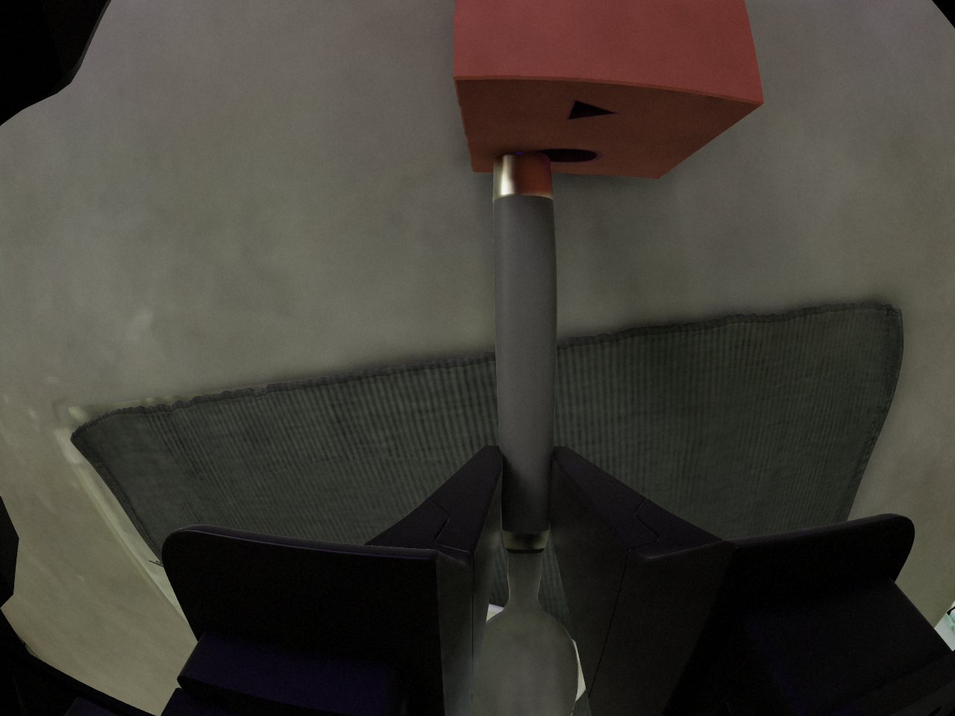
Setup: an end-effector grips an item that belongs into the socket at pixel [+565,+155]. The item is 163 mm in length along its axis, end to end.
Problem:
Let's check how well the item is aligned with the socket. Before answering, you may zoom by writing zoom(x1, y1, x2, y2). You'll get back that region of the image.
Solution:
zoom(410, 90, 700, 380)
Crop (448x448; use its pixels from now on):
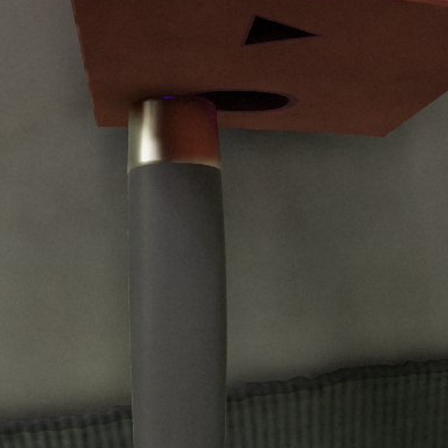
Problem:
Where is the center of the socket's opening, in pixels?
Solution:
(239, 101)
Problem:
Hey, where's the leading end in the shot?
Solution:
(172, 105)
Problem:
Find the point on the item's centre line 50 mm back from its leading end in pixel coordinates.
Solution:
(178, 411)
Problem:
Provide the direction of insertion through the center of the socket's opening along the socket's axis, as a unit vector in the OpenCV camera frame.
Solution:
[0.00, -0.99, -0.12]
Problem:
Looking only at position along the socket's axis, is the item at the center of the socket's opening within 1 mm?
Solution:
yes
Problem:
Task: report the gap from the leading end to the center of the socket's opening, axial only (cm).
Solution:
0.1 cm
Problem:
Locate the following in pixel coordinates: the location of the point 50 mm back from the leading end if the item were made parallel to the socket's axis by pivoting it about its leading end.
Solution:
(173, 409)
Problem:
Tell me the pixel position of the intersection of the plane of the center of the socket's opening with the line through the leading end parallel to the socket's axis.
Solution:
(172, 101)
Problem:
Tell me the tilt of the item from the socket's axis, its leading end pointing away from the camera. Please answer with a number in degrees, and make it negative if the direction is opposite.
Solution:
+10
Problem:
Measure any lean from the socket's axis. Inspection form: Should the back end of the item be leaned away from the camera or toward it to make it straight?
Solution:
The back end should be leaned 10° away from the camera.
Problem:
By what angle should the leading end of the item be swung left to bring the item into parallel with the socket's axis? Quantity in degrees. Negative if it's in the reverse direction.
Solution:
-1
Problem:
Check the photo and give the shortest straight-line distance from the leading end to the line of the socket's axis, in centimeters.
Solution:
1.1 cm
